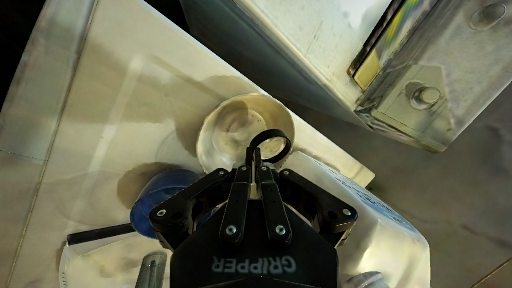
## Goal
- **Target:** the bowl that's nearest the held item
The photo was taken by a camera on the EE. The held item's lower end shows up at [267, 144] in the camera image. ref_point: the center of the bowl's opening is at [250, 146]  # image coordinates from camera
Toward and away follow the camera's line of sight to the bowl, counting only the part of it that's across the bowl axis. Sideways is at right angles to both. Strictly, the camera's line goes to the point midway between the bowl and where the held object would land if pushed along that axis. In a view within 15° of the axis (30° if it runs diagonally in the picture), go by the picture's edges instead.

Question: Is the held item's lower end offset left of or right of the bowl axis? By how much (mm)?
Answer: 19.1 mm right

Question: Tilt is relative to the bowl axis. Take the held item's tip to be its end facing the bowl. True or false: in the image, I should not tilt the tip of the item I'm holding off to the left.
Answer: False

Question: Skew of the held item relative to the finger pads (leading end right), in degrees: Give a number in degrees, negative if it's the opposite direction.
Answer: -17

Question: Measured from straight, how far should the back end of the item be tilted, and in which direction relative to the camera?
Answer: 15°, toward the camera
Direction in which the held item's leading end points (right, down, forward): [-0.30, -0.68, 0.67]
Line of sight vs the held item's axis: 50°
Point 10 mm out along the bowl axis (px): [252, 149]

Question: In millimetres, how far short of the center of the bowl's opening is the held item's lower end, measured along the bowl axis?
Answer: Unclear from this far: about 22 to 44 mm. A closer look would settle it.
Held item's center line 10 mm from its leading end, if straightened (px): [271, 148]
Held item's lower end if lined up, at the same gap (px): [256, 155]
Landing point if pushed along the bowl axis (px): [260, 136]
